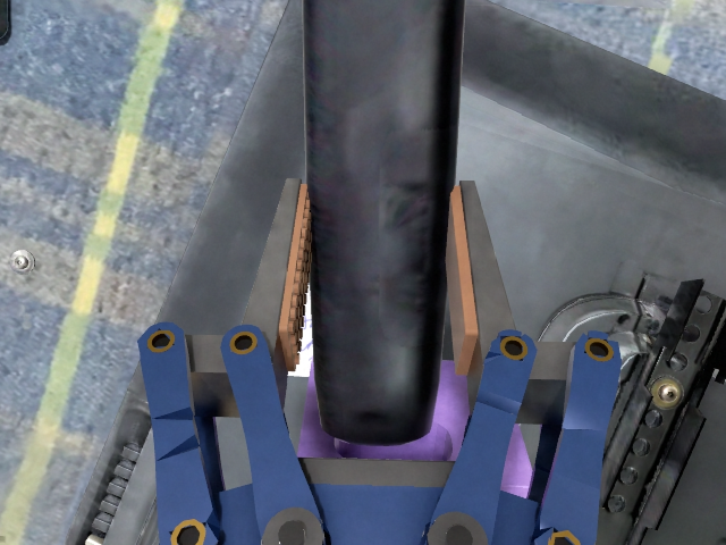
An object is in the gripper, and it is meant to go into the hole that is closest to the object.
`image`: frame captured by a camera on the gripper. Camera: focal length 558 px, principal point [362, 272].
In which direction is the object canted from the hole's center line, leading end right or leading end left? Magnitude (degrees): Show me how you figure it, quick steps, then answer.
Leading end at [375, 429]
50 mm back along its center line: [378, 317]
If it were straight, that would be at [383, 324]
The difference has a component of 5.9 px left
At about 2.95 px/mm, that's 5.9 / 2.95 = 2.0 mm
Its back end leans asin(2.0 / 50) = 2° that way, so its leading end points right
Answer: 2 deg right
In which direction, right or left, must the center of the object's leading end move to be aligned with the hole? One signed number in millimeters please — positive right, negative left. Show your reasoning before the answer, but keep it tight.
Leading end at [375, 429], hole at [393, 440]
Gap along the axis ≈ 7.4 mm
Pushed straight in, it lands at [375, 443]
Its miss has a component of 18.0 px left
Scale that way ≈ 2.56 px/mm
Offset = 18.0 / 2.56 = 7.0 mm
Answer: 7.0
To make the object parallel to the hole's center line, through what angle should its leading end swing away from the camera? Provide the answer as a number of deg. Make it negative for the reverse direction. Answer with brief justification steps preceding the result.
If it were straight, the object would be seen about 43° from end-on
It's seen about 48° from end-on
Its back end leans 48 - 43 = 5° away from the camera, so its leading end points toward the camera
Answer: 5
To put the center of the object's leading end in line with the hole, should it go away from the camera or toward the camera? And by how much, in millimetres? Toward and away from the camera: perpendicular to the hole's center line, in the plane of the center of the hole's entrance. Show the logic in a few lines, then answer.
Leading end at [375, 429], hole at [393, 440]
Gap along the axis ≈ 7.4 mm
Pushed straight in, it lands at [375, 443]
Its miss has a component of 4.5 px toward the camera
Scale that way ≈ 1.98 px/mm
Offset = 4.5 / 1.98 = 2.3 mm
Answer: 2.3 mm away
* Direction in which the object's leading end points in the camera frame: [0.00, 0.90, 0.45]
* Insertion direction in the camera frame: [-0.04, 0.85, 0.52]
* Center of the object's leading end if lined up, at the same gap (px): [394, 426]
